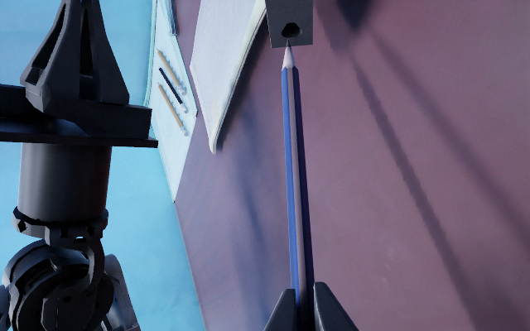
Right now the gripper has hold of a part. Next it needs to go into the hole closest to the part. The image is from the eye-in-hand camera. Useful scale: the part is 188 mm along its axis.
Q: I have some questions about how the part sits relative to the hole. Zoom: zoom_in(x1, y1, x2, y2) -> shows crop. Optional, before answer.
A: zoom_in(250, 0, 370, 120)
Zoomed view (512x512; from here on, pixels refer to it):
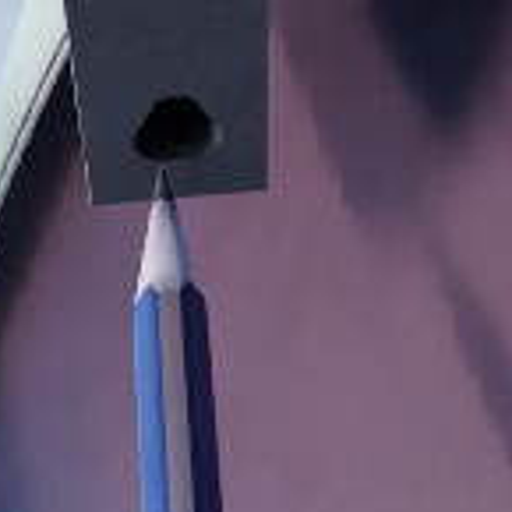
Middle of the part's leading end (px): [161, 167]
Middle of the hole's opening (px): [176, 132]
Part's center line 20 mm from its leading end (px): [170, 311]
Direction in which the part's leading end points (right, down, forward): [-0.01, -0.86, 0.50]
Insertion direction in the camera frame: [-0.01, -0.90, 0.43]
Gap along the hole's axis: 2.3 mm
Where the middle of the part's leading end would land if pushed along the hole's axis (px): [160, 150]
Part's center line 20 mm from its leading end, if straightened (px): [168, 322]

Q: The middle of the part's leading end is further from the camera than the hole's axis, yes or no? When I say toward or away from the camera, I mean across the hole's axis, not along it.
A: Yes

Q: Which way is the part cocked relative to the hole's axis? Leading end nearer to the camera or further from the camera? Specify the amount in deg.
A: 5° further

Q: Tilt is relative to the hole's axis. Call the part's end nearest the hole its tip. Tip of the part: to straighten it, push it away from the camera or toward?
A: Toward
